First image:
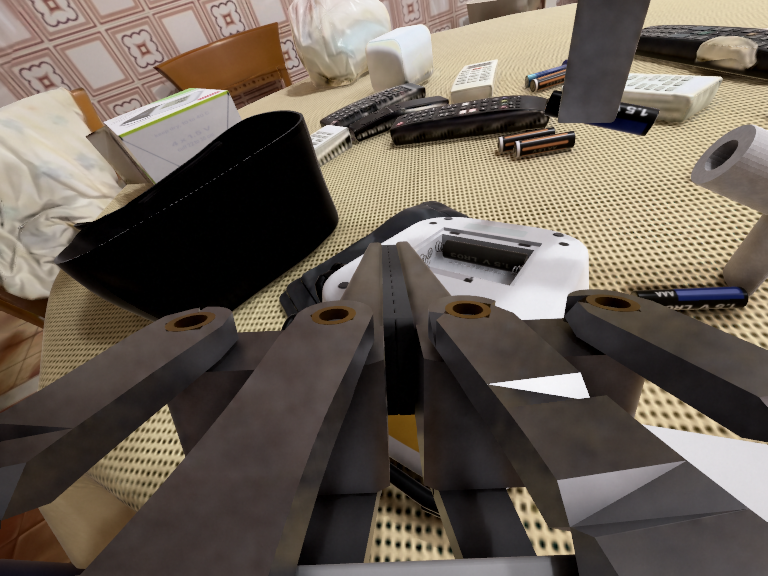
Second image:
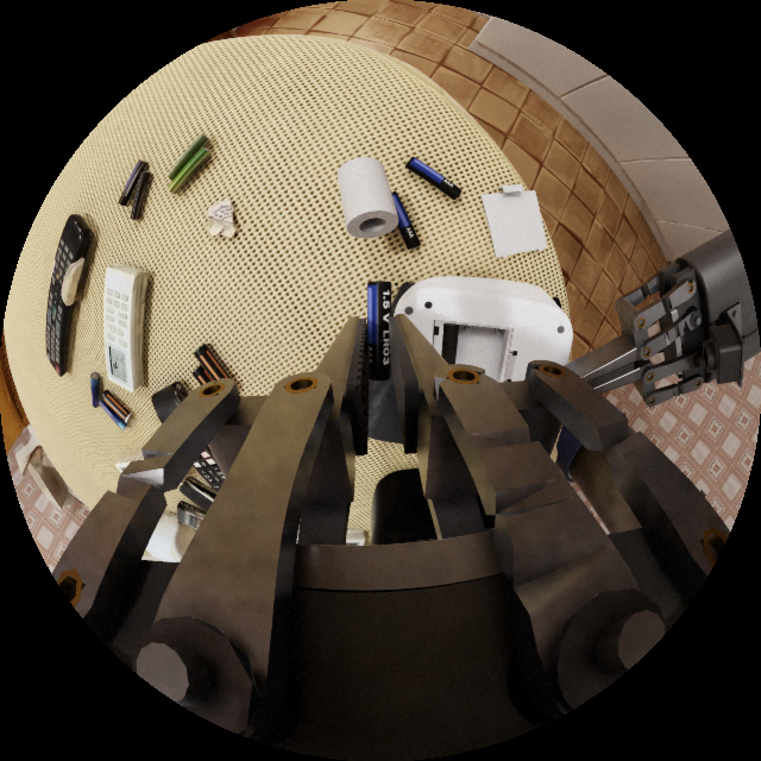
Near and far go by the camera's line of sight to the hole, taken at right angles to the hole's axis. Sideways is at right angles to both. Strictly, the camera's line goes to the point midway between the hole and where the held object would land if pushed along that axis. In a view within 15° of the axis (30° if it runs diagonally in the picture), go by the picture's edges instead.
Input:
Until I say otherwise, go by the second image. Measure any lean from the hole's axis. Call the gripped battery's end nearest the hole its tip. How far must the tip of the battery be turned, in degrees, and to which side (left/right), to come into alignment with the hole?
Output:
11.1 degrees, left

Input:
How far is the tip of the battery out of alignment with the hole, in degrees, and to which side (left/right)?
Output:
11.1 degrees, right

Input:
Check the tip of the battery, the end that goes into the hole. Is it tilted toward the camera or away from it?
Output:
Toward the camera

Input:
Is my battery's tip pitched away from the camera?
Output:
No.

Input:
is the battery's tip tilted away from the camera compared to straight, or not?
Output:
no

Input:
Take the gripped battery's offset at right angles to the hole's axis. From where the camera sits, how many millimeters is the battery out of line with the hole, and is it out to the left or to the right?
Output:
2.3 mm, to the left

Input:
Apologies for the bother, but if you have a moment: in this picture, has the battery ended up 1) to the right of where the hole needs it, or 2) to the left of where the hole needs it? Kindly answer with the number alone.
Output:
2

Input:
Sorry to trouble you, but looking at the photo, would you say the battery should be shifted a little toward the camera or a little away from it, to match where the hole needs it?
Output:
away
